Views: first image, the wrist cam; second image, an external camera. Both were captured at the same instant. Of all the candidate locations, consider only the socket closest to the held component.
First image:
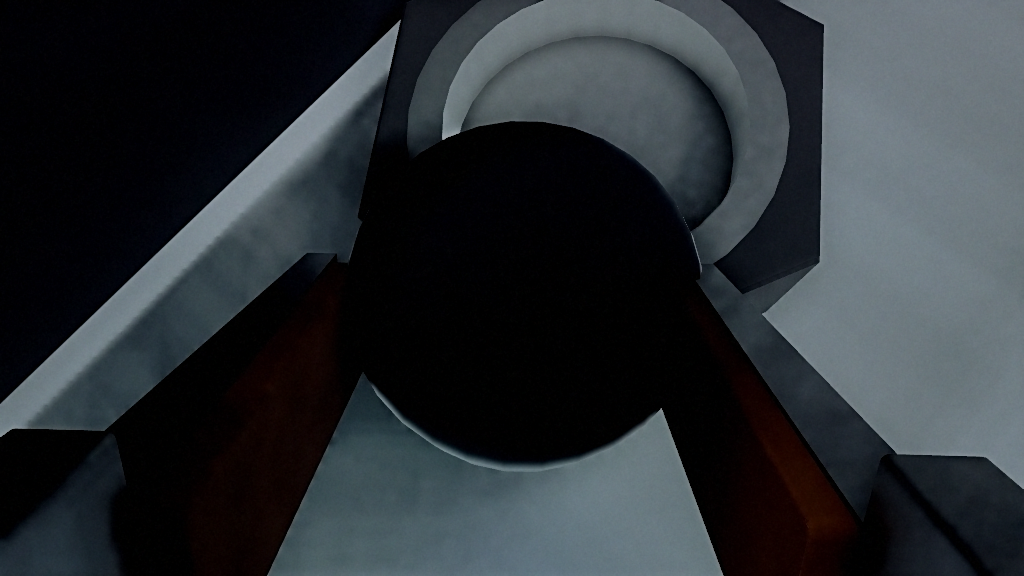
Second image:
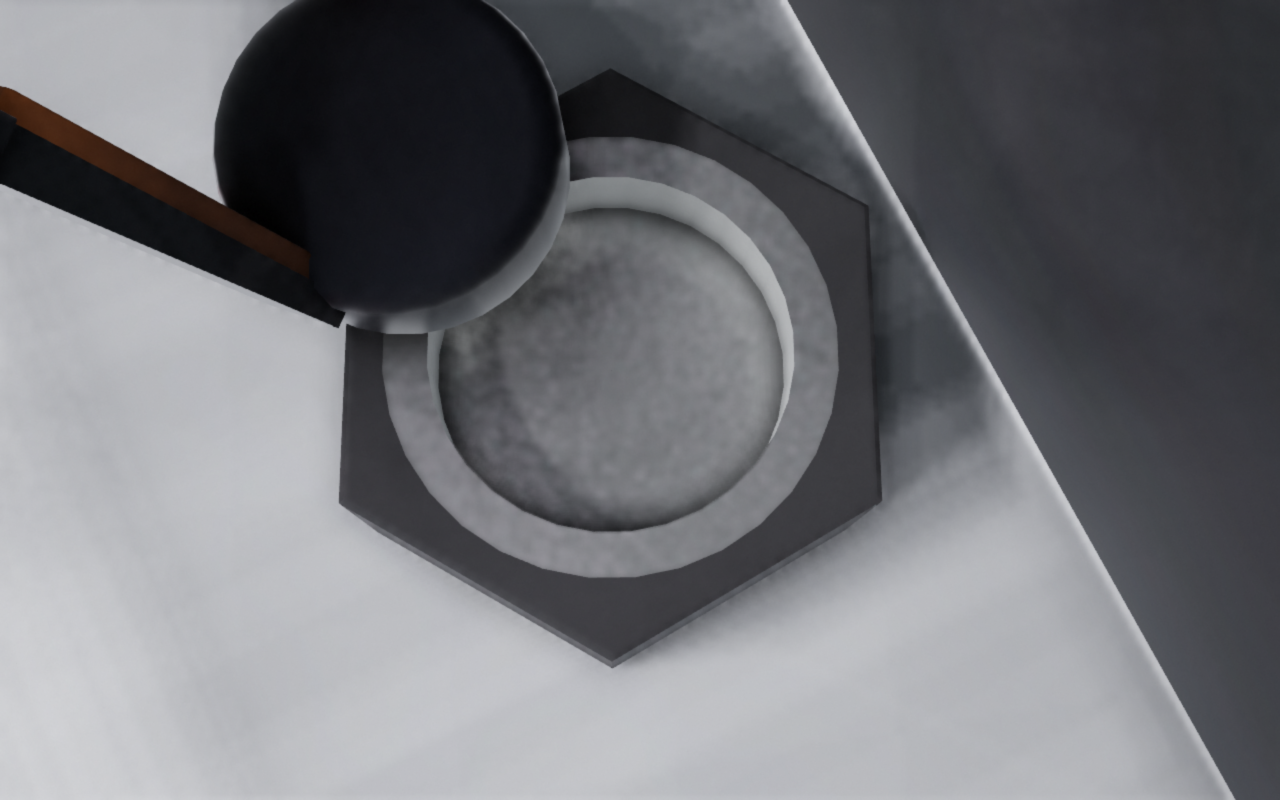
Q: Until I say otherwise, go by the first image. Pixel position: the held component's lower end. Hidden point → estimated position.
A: [522, 315]
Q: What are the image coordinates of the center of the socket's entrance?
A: [592, 118]
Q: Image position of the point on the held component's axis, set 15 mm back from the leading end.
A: [524, 284]
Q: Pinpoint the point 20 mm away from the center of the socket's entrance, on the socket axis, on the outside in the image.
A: [594, 40]
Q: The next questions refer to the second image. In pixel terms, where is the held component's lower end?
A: [409, 177]
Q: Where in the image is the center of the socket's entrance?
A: [611, 349]
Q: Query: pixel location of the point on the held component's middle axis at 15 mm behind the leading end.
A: [388, 143]
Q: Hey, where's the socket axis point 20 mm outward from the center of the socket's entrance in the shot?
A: [610, 306]
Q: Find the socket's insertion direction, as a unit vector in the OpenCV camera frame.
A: [-0.02, 0.22, 0.98]
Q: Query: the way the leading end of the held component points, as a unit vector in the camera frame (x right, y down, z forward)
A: [0.01, 0.12, 0.99]
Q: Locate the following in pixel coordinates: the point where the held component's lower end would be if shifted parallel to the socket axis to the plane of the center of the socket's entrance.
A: [414, 189]
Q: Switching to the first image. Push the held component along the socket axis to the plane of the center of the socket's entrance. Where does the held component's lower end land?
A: [524, 322]
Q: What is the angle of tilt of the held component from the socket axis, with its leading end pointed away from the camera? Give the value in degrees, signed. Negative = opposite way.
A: 0
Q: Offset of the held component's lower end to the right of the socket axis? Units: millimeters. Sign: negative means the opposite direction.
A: -13
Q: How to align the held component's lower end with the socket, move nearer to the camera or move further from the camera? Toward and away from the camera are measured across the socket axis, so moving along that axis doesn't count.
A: Further
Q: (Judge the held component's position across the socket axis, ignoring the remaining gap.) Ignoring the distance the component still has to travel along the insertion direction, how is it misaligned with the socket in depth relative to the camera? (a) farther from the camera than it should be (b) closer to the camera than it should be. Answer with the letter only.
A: b
